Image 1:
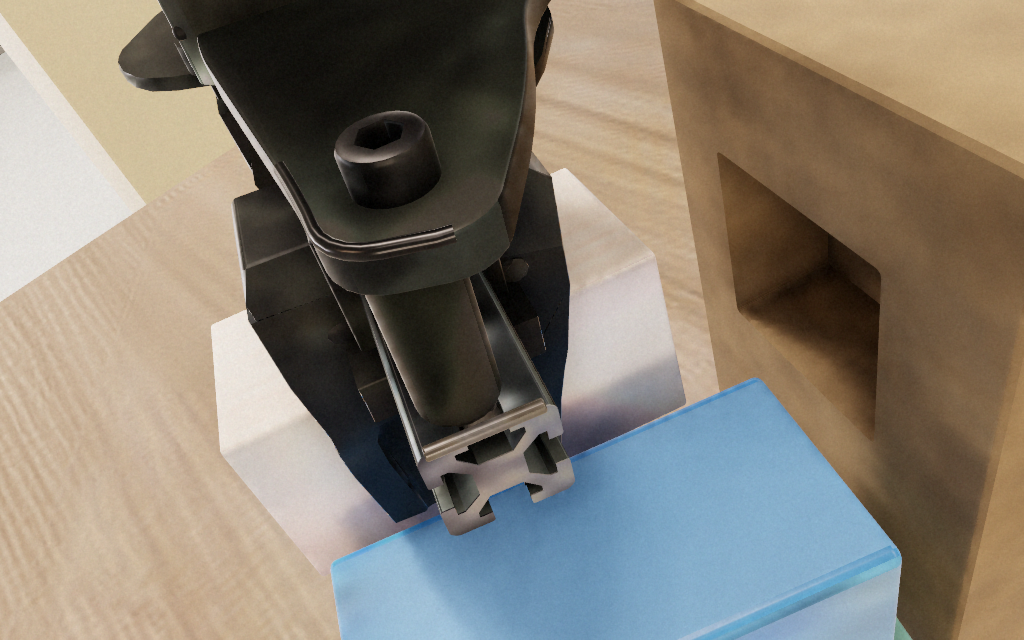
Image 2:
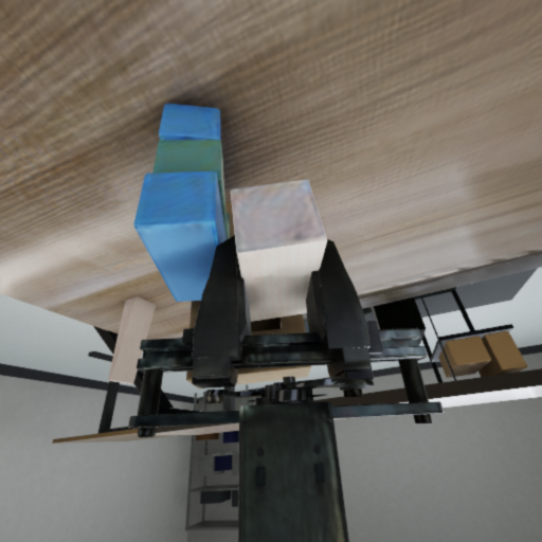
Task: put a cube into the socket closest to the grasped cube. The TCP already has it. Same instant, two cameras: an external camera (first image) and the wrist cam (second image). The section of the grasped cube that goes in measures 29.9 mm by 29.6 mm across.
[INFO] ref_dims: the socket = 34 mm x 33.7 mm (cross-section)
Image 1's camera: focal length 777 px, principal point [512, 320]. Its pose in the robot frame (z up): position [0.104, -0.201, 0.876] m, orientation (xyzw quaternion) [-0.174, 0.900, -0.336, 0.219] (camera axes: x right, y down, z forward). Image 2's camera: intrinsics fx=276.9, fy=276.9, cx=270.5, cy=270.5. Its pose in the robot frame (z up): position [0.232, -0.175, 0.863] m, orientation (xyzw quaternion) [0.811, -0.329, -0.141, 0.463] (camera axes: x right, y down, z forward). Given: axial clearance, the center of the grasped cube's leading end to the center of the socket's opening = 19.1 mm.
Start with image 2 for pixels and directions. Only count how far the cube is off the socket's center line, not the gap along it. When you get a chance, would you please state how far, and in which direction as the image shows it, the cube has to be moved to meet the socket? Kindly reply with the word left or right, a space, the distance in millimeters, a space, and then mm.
left 15 mm
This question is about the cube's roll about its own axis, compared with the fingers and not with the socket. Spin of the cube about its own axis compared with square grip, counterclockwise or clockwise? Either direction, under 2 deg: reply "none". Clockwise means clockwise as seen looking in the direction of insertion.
counterclockwise
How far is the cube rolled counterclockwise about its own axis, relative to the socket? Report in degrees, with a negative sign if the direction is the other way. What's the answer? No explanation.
3
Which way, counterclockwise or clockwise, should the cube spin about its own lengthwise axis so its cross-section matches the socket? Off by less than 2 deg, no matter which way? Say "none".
clockwise
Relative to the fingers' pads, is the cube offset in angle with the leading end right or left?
right
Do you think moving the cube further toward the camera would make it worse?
Yes
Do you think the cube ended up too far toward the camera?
Yes
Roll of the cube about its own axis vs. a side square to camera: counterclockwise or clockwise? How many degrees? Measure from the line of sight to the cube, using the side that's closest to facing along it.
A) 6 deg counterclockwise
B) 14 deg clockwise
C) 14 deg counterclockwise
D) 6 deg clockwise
A
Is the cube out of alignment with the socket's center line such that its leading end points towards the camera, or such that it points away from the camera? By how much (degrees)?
1 deg away
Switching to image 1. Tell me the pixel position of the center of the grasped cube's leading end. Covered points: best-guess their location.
[625, 283]
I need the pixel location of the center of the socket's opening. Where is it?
[794, 295]
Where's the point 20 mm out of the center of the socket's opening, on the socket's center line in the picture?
[673, 358]
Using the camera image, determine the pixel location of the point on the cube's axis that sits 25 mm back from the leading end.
[479, 353]
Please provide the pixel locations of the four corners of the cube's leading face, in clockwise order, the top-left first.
[565, 165], [656, 252], [688, 405], [604, 305]
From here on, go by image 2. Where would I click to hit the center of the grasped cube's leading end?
[274, 291]
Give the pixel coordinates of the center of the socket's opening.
[250, 304]
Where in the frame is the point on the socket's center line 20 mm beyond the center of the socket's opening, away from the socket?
[246, 288]
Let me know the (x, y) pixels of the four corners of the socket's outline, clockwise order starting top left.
[221, 283], [275, 277], [281, 328], [221, 335]
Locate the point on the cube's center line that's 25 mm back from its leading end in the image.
[273, 266]
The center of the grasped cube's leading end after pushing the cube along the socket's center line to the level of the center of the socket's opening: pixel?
[275, 306]
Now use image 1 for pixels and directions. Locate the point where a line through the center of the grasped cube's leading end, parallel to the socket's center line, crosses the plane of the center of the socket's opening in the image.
[733, 228]
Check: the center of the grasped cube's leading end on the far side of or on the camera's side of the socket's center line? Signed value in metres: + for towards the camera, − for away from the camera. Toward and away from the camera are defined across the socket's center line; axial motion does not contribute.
-0.008
